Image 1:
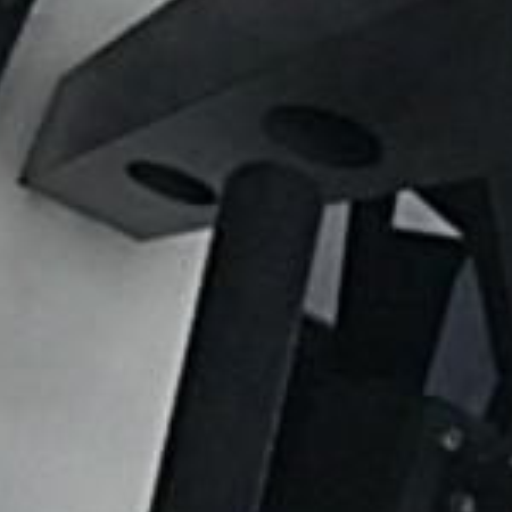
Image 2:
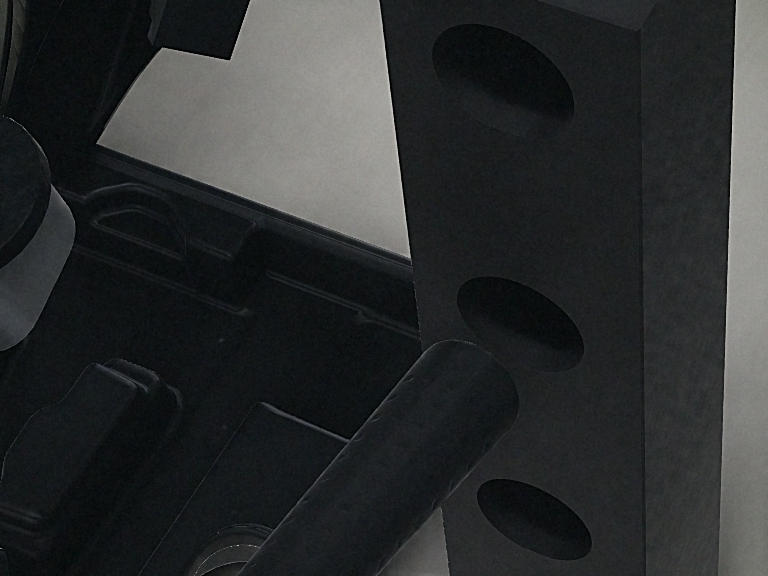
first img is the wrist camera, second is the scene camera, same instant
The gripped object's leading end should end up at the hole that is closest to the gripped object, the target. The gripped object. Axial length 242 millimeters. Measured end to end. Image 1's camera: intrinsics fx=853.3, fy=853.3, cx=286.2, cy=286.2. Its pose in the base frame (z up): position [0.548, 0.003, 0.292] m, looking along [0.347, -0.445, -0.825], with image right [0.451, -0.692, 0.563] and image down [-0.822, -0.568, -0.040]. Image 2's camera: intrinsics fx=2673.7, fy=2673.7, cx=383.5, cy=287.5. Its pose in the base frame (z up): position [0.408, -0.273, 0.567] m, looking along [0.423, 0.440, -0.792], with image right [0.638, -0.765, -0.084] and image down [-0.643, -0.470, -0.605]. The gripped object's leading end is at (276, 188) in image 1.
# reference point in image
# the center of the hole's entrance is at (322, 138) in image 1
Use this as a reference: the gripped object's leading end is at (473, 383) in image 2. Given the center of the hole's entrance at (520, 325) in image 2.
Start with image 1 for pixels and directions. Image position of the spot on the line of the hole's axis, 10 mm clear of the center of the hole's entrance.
(309, 180)

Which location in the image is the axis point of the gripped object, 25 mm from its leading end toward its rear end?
(253, 288)

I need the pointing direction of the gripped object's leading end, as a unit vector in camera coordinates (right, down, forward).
[0.18, -0.86, 0.47]

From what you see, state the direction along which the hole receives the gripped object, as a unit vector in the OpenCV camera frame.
[0.29, -0.92, 0.24]

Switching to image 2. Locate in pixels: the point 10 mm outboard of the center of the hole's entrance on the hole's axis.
(498, 362)

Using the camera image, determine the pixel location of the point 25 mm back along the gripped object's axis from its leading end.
(409, 456)

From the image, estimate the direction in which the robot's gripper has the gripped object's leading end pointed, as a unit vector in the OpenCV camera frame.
[0.51, -0.53, 0.67]

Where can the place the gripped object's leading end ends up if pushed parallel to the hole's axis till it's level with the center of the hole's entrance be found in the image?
(502, 334)

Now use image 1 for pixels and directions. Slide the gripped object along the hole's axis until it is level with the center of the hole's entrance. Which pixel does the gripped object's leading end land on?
(293, 134)

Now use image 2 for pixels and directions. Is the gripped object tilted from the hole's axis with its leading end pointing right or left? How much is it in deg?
7.8 deg right

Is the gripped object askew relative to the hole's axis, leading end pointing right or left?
right

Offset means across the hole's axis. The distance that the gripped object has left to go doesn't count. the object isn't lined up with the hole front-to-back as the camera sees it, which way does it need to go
forward, toward the camera

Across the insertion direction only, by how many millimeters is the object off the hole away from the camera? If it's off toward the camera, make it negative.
+6 mm

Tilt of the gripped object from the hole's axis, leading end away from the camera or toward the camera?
away

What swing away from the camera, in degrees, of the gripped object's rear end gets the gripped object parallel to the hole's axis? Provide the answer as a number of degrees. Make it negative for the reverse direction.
12.9

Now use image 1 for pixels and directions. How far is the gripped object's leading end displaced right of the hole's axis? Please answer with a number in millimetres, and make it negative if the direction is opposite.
-6
